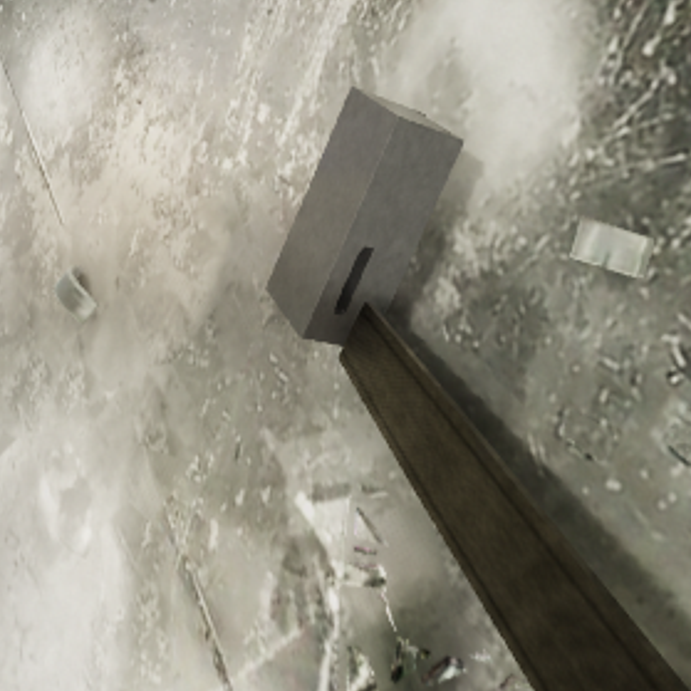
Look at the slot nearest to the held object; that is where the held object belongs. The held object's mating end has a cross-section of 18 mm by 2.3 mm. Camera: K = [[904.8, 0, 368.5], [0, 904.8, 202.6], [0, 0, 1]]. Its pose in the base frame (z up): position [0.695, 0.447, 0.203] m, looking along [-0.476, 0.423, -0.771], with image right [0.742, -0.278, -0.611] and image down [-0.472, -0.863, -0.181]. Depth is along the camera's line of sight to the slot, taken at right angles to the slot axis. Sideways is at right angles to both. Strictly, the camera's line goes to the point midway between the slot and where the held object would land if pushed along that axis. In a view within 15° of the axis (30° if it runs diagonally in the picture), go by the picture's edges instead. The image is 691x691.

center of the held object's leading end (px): (354, 331)
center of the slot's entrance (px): (352, 281)
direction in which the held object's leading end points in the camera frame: [-0.36, -0.39, 0.85]
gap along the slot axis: 2.4 mm
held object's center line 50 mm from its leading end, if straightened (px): (449, 446)
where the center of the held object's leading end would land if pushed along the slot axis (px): (350, 326)

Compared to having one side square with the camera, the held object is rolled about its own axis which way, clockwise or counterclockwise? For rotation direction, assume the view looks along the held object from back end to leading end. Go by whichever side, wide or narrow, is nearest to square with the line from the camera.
counterclockwise

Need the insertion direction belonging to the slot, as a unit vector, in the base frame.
[-0.53, 0.78, -0.32]

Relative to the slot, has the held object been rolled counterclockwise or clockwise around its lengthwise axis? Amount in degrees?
clockwise, 0.2 degrees

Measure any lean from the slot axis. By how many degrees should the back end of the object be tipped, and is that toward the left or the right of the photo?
3.2°, toward the right.

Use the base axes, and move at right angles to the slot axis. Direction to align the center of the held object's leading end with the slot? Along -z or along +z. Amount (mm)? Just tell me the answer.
+z, 5.6 mm

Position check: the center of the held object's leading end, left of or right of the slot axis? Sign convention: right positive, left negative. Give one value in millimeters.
-8.0

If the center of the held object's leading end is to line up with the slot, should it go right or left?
right

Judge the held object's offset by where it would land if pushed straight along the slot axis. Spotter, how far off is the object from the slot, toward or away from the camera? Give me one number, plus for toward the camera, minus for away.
-10.4 mm
